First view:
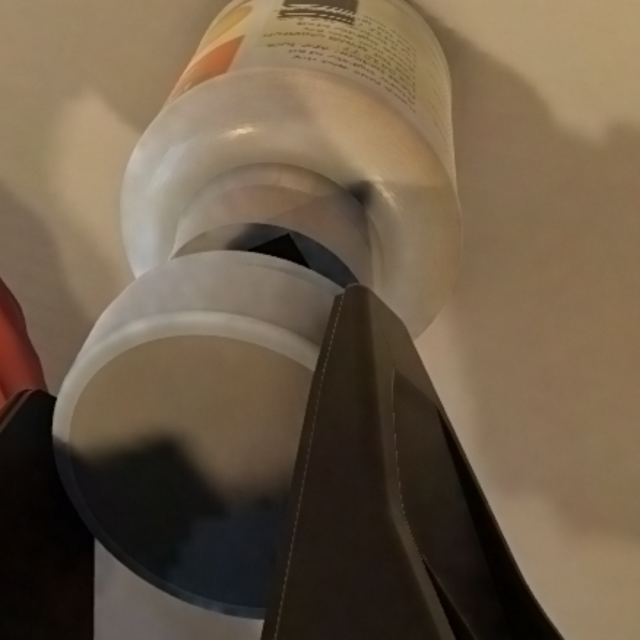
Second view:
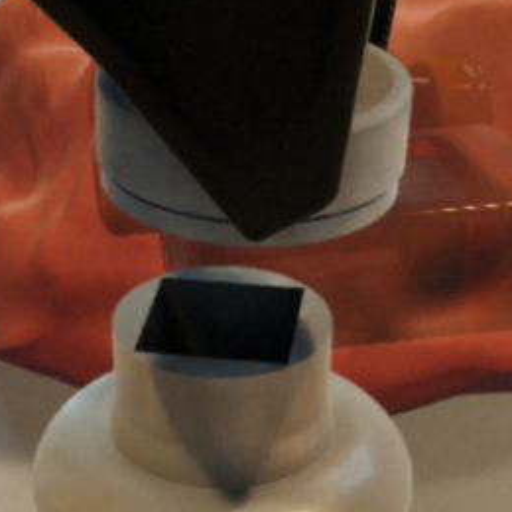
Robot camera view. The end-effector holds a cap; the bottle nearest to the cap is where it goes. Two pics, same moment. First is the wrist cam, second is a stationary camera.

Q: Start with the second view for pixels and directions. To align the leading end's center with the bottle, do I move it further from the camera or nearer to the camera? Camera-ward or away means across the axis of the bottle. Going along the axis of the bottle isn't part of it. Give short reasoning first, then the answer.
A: The second view: leading end at (249, 177), bottle at (222, 318)
The first view: leading end at (247, 393), bottle at (261, 318)
Let g be the gap along the axis, d the offset away from the second view's camera, and s the offset to the right in the second view
s ≈ 3.5 mm
In the second view it looks 18.2 mm out along the axis: 0.86 g + 0.51 d = 18.2
In the first view it looks 0.5 mm across the axis (right is positive): -0.64 d - 0.77 s = 0.5
Solving: g = 24.1 mm, d = -5.0 mm
Answer: further

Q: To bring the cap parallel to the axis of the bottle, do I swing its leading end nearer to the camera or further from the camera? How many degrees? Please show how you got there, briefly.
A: Leading end at (249, 177)
10 mm back along its center line: (252, 104)
If it were straight, that would be at (250, 104)
The difference has a component of 0.0 px nearer to the camera
At about 3.09 px/mm, that's 0.0 / 3.09 = 0.0 mm
Its rear end leans asin(0.0 / 10) = 0° that way
Answer: 0°

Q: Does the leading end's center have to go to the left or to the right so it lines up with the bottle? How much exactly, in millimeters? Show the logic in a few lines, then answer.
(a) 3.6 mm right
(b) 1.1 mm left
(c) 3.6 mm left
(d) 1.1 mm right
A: Leading end at (249, 177), bottle at (222, 318)
Gap along the axis ≈ 24.1 mm
Pushed straight on, it lands at (247, 337)
Its miss has a component of 25.6 px to the right
Scale that way ≈ 7.21 px/mm
Offset = 25.6 / 7.21 = 3.6 mm
Answer: c

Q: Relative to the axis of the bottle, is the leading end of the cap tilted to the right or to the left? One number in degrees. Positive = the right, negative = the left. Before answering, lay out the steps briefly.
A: Leading end at (249, 177)
10 mm back along its center line: (252, 104)
If it were straight, that would be at (250, 104)
The difference has a component of 2.4 px to the right
At about 7.98 px/mm, that's 2.4 / 7.98 = 0.3 mm
Its rear end leans asin(0.3 / 10) = 2° that way, so its leading end points to the left
Answer: -2
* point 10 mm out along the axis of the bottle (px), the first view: (250, 361)
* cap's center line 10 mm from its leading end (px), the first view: (231, 449)
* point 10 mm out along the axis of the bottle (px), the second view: (222, 255)
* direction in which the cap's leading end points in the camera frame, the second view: [-0.02, 0.85, 0.53]
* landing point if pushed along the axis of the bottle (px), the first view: (273, 284)
